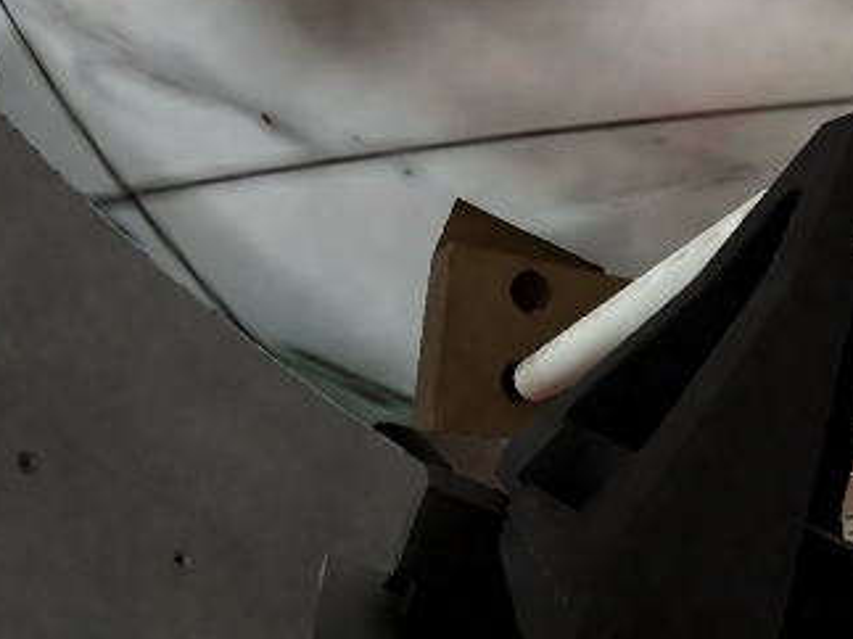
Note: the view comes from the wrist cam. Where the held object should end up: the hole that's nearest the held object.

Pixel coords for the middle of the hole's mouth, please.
[521, 382]

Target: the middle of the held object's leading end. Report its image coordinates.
[534, 379]

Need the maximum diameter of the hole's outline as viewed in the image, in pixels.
45

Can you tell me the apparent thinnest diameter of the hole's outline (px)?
41

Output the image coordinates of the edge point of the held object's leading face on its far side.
[554, 377]

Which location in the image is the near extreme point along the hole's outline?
[501, 384]

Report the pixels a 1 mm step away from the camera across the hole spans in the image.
2.5

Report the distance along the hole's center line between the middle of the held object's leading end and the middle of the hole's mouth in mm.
Can't tell exactly at this size: about 3 to 35 mm. A closer look would help.

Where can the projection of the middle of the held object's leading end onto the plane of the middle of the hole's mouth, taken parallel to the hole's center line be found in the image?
[520, 381]

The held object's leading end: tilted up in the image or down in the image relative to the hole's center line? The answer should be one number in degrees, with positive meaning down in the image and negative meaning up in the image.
8

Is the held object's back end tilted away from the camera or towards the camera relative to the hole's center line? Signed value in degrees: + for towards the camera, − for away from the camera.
3

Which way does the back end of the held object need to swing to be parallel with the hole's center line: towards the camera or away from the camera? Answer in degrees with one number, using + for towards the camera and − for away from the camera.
-3
